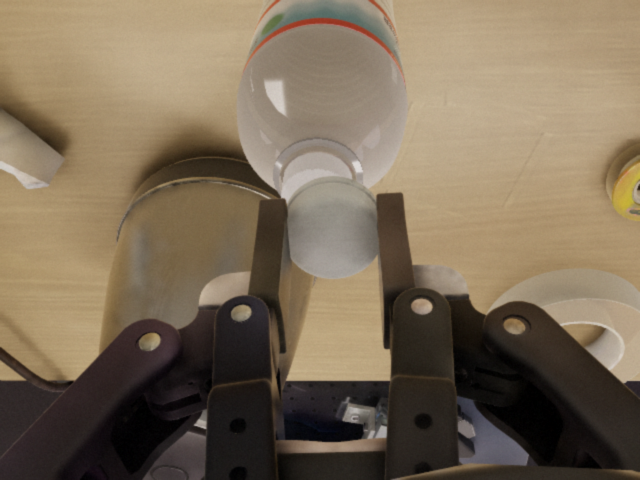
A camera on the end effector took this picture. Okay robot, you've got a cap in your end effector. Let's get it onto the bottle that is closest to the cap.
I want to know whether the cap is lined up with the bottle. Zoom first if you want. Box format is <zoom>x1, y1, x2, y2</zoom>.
<zoom>250, 100, 460, 310</zoom>
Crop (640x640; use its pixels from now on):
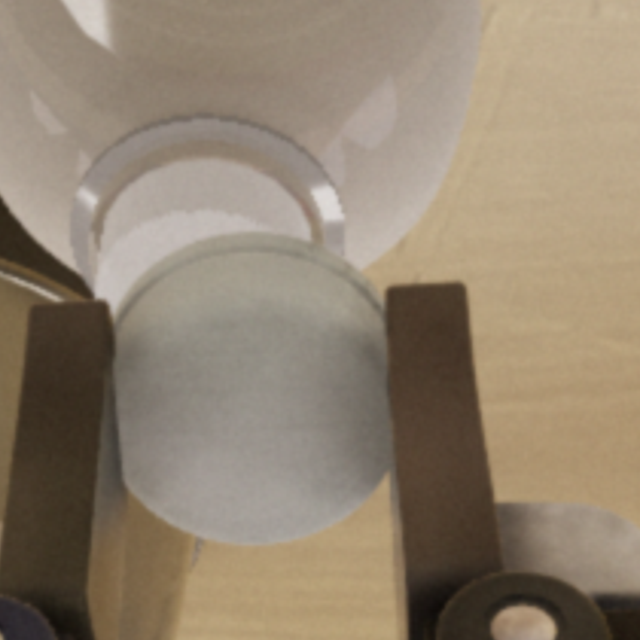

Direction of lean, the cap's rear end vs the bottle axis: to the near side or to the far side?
near side

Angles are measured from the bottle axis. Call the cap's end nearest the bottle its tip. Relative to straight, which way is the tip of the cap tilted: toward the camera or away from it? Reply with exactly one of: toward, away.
away

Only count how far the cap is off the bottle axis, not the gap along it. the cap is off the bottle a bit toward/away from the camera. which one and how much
toward, 3.3 mm

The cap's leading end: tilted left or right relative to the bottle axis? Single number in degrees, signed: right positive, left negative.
-0.4

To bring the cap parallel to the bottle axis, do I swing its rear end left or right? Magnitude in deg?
0.4 deg left

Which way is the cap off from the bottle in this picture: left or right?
right

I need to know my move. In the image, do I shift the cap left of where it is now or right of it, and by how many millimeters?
Left of it, 5.0 mm
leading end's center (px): (252, 364)
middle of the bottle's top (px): (203, 300)
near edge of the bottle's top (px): (206, 209)
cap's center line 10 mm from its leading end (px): (252, 420)
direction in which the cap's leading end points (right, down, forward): [0.02, -0.54, 0.84]
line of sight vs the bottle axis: 37.7 deg
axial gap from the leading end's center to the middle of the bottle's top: 13.7 mm
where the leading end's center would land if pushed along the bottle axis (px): (254, 276)
